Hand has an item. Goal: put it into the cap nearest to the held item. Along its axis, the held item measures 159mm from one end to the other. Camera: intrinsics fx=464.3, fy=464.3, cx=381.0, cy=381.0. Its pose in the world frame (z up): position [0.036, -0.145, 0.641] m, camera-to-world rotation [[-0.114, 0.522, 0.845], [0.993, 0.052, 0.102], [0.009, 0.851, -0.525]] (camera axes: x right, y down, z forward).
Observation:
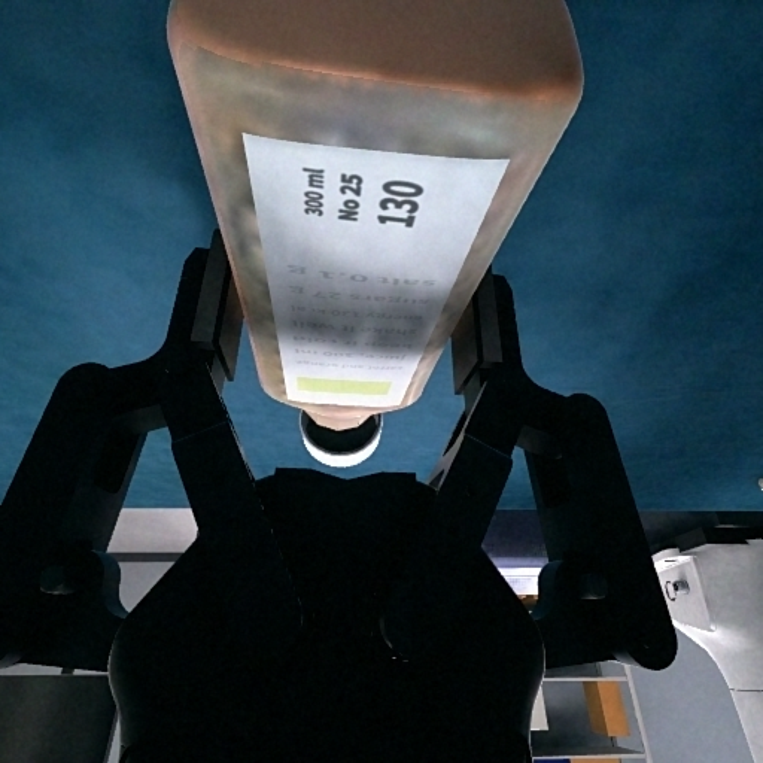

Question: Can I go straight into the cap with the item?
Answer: Not yet. Swing the item's tail end 4° to the left and 9° further from the camera, pivoting on its leading end. Move the item 2 mm nearer to the camera. Then slide it straight in.
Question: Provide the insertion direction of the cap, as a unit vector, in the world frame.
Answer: [1.00, 0.07, 0.00]
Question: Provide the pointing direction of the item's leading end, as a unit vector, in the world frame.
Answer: [0.99, -0.01, -0.14]
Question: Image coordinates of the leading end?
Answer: (339, 393)
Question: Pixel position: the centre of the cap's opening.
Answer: (341, 417)
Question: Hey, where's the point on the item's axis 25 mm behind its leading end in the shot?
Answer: (342, 370)
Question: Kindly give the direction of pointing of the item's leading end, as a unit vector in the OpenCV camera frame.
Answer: [-0.13, 0.40, 0.91]
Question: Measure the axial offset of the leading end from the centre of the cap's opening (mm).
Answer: 21
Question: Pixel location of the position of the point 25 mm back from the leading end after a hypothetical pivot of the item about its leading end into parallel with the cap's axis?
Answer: (337, 363)
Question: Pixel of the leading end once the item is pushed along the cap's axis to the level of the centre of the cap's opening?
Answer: (340, 414)
